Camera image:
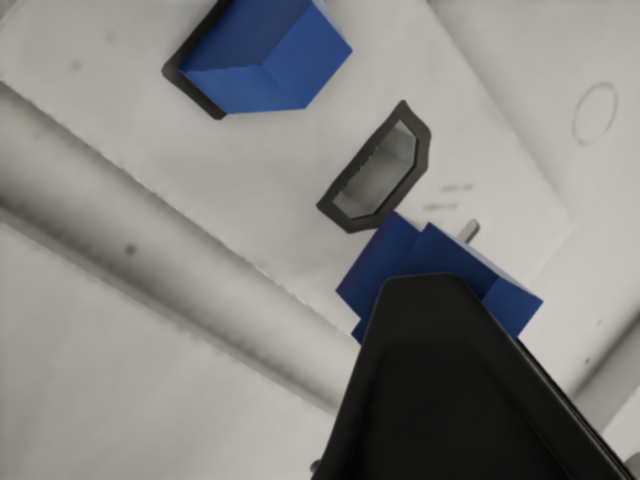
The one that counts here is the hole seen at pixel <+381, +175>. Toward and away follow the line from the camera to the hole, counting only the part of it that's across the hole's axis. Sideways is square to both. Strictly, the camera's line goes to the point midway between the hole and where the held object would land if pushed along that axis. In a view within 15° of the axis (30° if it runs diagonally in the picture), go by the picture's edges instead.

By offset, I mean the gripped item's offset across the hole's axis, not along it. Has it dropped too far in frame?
Yes
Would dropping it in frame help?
No
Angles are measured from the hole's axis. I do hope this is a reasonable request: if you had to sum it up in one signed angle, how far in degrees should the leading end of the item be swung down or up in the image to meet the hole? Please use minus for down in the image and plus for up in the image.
-4°
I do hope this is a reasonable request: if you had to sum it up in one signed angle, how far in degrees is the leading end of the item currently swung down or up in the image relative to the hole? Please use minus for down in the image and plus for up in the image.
+4°
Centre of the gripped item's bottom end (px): (378, 258)
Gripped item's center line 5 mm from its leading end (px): (394, 272)
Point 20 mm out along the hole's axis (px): (457, 219)
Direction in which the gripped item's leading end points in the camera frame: [-0.46, -0.46, 0.75]
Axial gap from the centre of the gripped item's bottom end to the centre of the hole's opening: 8.7 mm
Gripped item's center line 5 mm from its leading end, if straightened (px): (395, 271)
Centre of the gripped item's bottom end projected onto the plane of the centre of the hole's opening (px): (349, 237)
